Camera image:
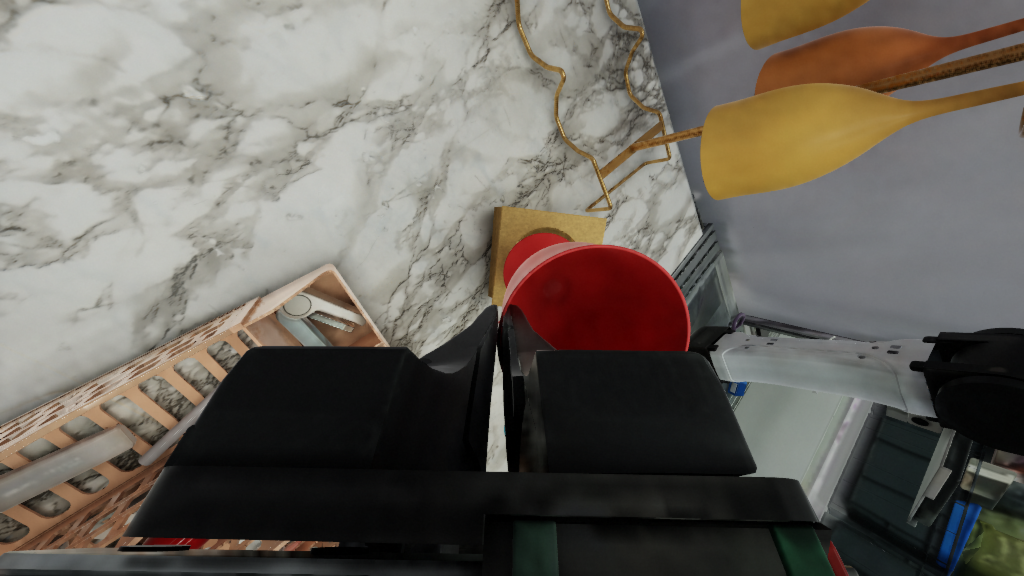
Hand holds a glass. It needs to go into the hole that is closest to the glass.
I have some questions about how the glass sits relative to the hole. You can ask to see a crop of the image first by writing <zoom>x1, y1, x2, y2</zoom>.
<zoom>420, 180, 600, 360</zoom>
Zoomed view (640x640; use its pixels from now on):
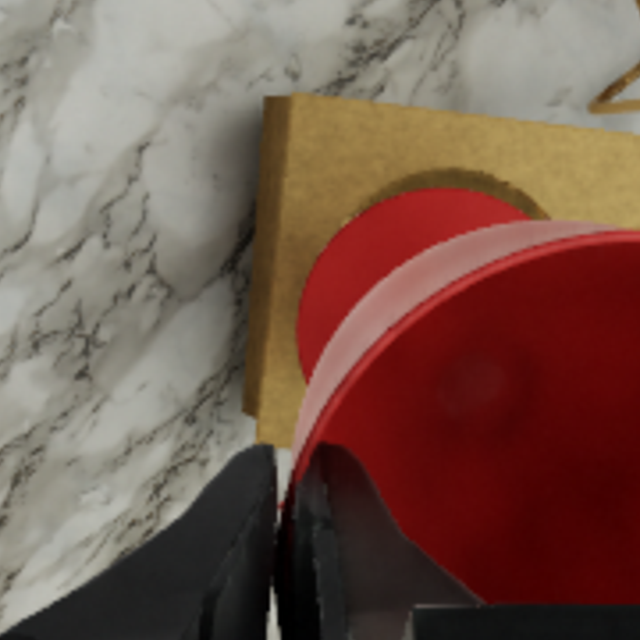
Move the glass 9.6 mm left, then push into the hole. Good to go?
No. That move goes the wrong way. Shift the glass 9.6 mm right. Then guide it straight in.
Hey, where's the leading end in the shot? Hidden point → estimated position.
[438, 331]
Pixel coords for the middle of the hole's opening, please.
[447, 298]
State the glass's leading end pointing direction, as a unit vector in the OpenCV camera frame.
[-0.04, -0.23, 0.97]
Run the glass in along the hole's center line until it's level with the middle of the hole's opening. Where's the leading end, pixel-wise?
[416, 300]
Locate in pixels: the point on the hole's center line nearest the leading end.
[474, 329]
